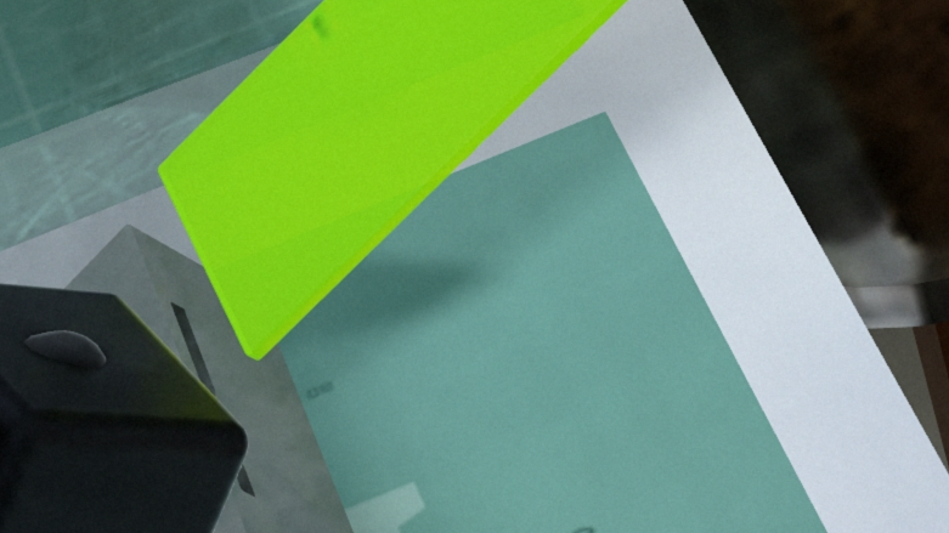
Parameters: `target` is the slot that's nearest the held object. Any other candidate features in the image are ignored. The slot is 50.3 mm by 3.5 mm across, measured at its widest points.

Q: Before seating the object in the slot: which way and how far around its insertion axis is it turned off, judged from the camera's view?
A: counterclockwise 6°
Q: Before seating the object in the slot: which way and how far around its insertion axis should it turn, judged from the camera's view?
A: clockwise 6°
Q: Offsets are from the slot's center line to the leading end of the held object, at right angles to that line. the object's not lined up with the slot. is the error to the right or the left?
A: to the left
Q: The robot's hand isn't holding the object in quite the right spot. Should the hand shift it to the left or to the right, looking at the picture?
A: It should shift it to the right.
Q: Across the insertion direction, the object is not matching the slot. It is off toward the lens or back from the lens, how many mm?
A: Back from the lens, 21.6 mm.
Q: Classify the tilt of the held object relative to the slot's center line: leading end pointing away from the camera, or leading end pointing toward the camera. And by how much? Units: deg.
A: toward, 1°
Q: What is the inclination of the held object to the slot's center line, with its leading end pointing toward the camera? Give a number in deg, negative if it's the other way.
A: 1
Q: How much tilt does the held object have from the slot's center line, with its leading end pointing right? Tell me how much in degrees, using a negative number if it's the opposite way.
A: -1
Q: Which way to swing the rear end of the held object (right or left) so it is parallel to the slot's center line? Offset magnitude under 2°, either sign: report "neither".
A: neither
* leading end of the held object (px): (205, 263)
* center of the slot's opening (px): (212, 397)
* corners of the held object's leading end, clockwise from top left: (155, 169), (166, 175), (256, 361), (245, 355)
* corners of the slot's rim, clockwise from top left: (169, 300), (184, 308), (255, 497), (241, 489)
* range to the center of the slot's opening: 84.2 cm
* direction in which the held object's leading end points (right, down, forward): [-0.68, 0.66, 0.32]
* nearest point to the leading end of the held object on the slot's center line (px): (244, 364)
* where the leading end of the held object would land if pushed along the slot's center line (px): (173, 296)
